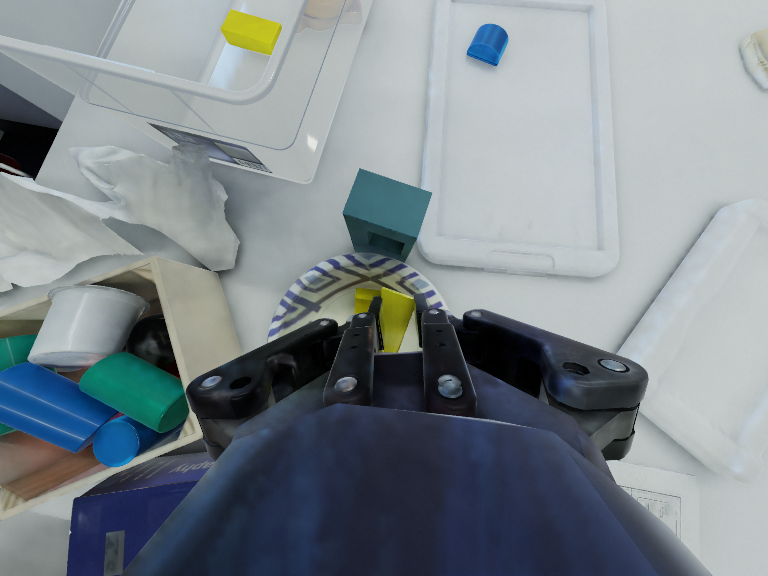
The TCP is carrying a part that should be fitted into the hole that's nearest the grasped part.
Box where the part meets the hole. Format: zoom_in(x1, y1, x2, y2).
zoom_in(340, 190, 490, 340)
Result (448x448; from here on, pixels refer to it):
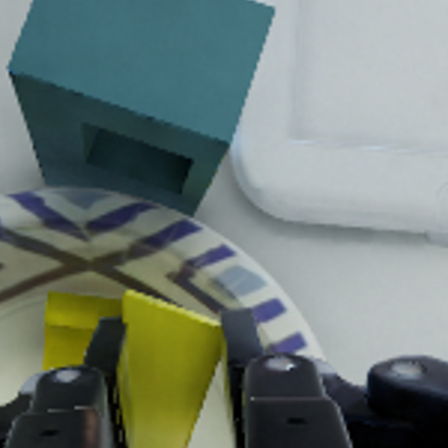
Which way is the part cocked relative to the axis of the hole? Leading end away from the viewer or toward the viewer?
toward
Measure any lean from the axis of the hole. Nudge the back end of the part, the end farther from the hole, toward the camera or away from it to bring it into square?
Toward the camera
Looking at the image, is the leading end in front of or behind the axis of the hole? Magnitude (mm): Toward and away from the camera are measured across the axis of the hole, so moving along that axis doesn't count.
Can't tell exactly from this view: somewhere between 11 mm in front and 0 mm. A closer look or another angle would help.
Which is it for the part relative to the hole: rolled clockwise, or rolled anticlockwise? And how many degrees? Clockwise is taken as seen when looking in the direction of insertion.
1° anticlockwise
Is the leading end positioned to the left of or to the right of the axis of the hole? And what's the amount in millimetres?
21 mm right
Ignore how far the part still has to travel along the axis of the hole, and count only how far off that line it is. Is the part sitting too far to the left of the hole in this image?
No
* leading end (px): [174, 307]
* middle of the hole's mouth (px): [135, 161]
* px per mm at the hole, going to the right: 3.9
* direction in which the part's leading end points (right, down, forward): [0.34, -0.94, -0.04]
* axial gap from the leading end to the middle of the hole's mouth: 33 mm
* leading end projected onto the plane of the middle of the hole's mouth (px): [216, 182]
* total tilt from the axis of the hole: 10°
